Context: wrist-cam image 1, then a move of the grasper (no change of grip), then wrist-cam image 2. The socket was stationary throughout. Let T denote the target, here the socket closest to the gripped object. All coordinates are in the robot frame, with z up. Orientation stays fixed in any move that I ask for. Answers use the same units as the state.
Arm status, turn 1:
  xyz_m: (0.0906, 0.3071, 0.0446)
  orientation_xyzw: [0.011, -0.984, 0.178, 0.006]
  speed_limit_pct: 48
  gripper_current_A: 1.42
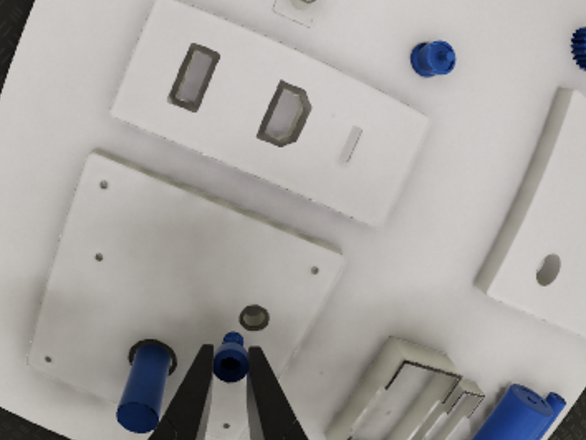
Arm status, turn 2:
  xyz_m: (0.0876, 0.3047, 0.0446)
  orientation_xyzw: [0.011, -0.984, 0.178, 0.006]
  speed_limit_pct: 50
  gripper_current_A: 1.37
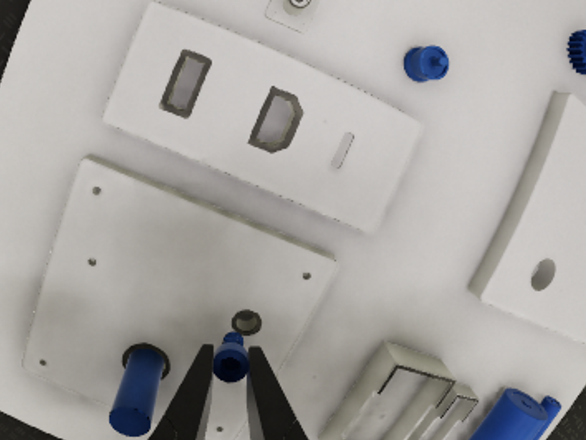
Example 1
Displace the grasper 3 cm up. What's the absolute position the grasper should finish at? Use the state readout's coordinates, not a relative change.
(0.0876, 0.3047, 0.0746)

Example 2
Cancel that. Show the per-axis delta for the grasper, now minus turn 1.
(-0.0030, -0.0024, 0.0000)
